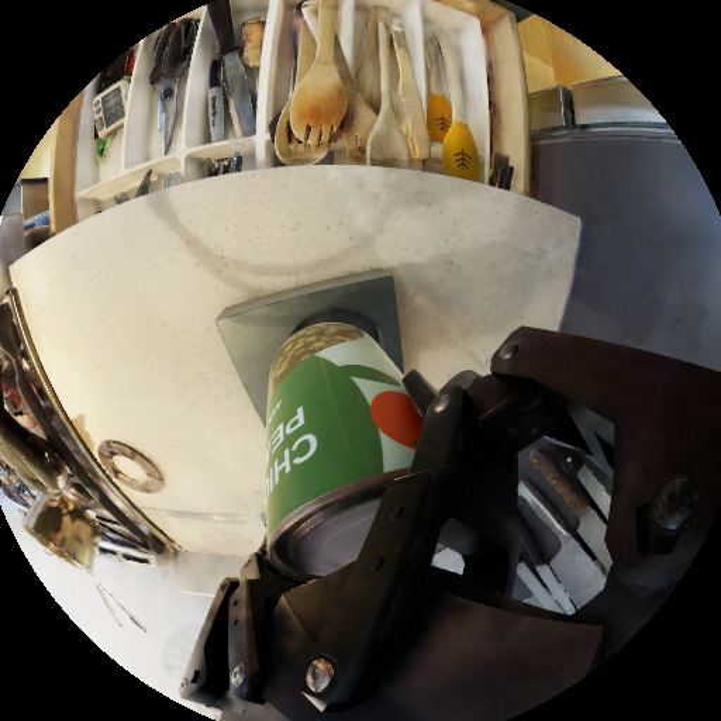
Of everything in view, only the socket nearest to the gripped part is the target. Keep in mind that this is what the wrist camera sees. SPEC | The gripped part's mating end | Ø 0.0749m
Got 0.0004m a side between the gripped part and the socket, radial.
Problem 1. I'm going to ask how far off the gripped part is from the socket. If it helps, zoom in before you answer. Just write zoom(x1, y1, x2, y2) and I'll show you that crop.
zoom(90, 230, 460, 600)
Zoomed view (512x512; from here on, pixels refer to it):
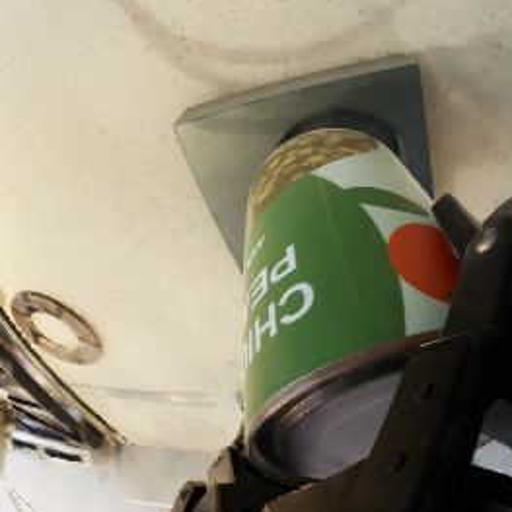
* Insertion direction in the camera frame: [-0.19, -0.49, 0.85]
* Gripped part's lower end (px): (330, 206)
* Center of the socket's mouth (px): (340, 173)

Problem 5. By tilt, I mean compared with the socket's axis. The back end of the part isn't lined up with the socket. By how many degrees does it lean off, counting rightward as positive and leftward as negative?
+4°

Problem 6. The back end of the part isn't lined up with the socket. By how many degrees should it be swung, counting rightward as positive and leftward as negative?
-4°
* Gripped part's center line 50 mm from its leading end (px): (353, 276)
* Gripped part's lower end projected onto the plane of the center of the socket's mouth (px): (324, 168)
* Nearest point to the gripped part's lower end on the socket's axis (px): (348, 211)
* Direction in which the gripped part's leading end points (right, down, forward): [-0.26, -0.43, 0.86]

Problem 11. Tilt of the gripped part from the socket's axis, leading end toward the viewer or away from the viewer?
Away

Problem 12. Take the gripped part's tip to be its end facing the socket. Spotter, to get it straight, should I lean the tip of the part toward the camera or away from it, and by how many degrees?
Toward the camera, 3°
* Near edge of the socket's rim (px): (328, 109)

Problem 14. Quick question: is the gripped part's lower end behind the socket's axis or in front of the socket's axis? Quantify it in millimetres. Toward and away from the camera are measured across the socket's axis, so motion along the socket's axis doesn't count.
In front, 5 mm
